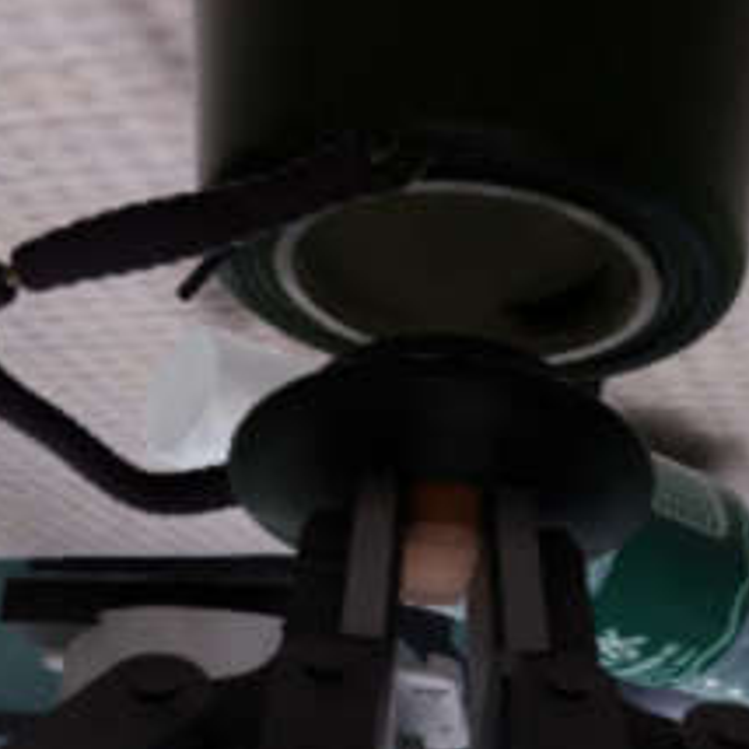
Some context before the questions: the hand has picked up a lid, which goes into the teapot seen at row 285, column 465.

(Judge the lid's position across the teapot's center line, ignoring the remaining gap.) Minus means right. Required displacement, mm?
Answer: -1.0 mm
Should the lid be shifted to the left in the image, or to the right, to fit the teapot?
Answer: It should be shifted to the right.
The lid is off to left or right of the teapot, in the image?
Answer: Left
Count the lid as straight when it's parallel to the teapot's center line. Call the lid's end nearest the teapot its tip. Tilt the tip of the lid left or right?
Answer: Right
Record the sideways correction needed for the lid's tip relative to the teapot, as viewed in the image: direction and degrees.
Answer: Right, 2°
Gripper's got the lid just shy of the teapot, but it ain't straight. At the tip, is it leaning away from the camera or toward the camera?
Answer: Away
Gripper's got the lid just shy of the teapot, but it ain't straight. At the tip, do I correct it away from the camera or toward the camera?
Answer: Toward
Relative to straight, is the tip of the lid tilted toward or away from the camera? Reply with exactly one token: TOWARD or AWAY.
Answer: AWAY
